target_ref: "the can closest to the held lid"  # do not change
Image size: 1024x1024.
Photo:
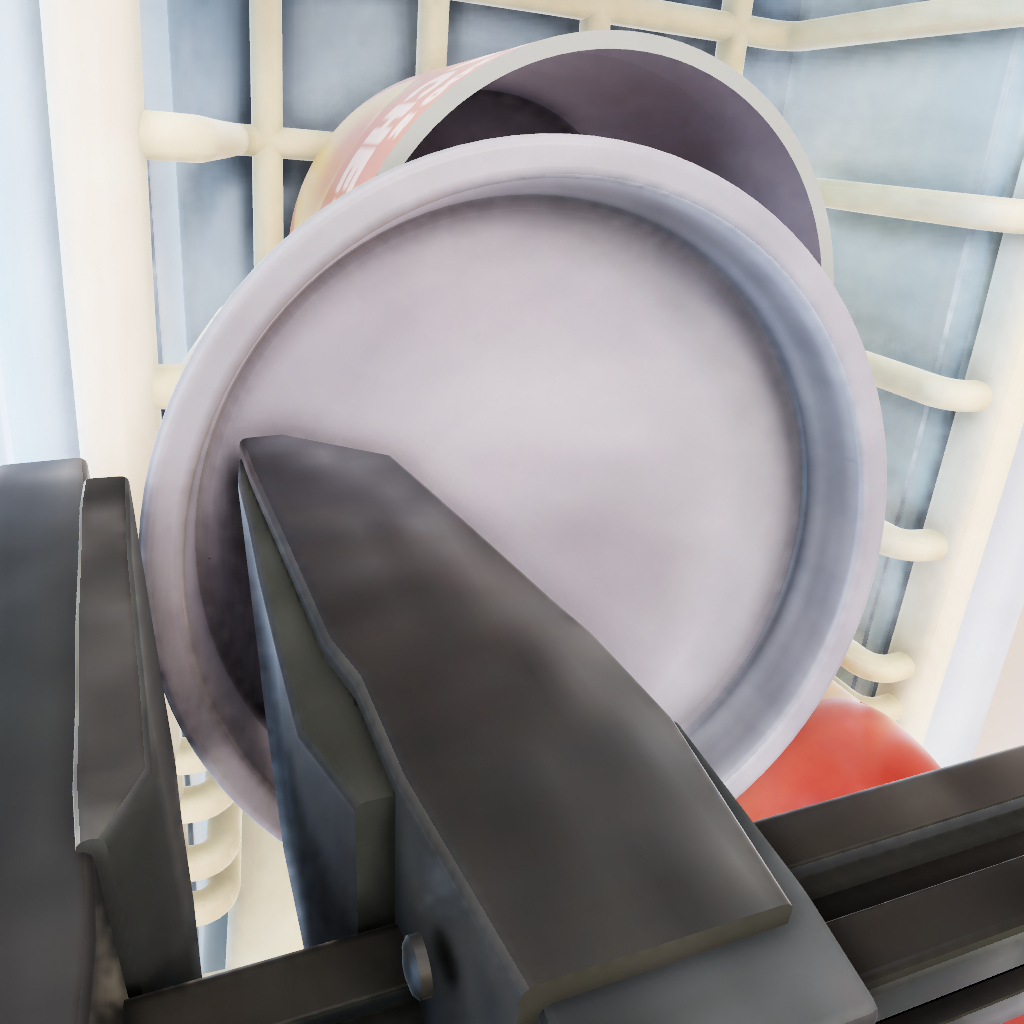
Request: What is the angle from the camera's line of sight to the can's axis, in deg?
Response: 27
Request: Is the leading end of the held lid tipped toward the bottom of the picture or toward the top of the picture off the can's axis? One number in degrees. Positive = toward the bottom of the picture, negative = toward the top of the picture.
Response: 7
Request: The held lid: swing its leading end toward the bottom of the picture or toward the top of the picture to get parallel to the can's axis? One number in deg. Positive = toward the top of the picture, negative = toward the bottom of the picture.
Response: 7
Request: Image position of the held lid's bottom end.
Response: (528, 529)
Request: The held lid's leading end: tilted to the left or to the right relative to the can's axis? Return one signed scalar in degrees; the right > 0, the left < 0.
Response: 0
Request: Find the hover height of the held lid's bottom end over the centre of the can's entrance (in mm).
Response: 27
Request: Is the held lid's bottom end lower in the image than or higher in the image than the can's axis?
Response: lower
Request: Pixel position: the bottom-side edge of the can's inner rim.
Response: (594, 560)
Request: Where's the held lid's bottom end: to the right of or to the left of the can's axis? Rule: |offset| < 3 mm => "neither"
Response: left
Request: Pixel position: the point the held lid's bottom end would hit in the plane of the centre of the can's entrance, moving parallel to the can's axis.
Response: (450, 440)
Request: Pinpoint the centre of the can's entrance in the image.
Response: (604, 331)
